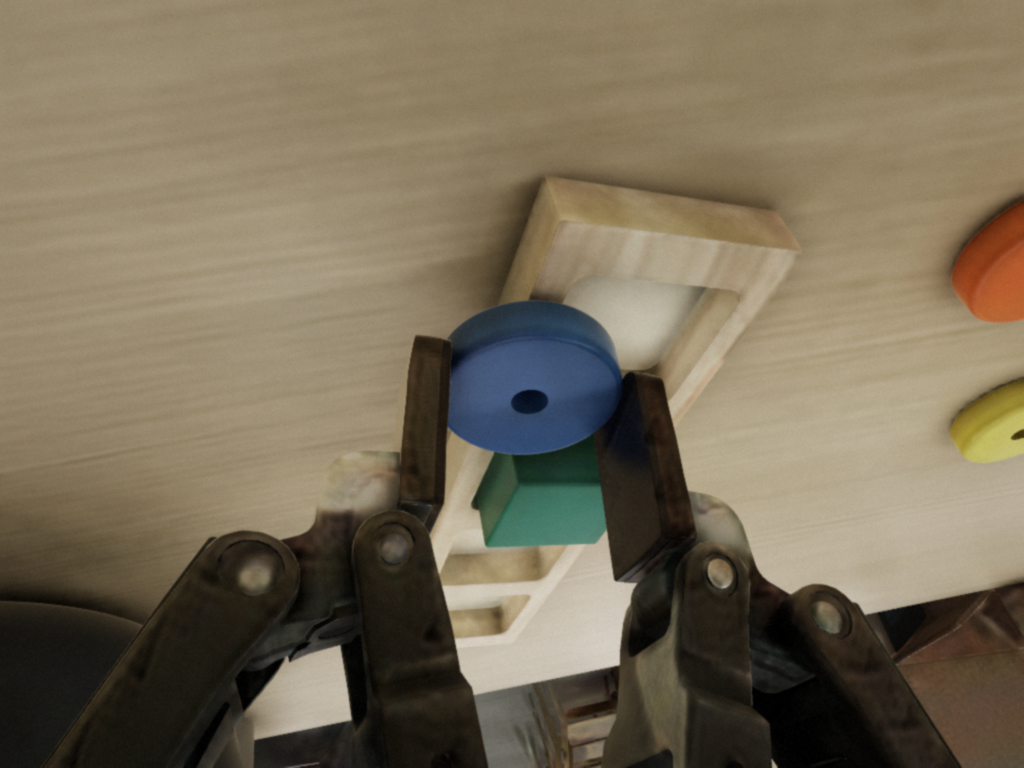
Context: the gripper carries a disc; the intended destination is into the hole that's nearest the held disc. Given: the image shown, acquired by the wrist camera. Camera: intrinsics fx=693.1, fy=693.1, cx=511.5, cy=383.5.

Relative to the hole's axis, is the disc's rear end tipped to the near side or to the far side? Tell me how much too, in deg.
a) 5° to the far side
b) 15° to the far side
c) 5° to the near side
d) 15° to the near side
c
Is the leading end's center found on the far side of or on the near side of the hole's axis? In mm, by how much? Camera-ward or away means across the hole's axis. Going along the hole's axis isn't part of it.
10.1 mm to the near side
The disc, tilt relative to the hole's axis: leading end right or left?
Right
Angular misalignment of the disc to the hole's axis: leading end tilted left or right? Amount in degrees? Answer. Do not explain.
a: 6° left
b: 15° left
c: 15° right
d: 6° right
d
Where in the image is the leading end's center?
(525, 365)
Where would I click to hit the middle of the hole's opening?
(627, 348)
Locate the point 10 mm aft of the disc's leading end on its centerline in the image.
(529, 401)
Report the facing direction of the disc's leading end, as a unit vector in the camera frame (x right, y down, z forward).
[-0.06, -0.74, 0.67]
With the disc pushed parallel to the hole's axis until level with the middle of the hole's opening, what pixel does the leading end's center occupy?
(522, 351)
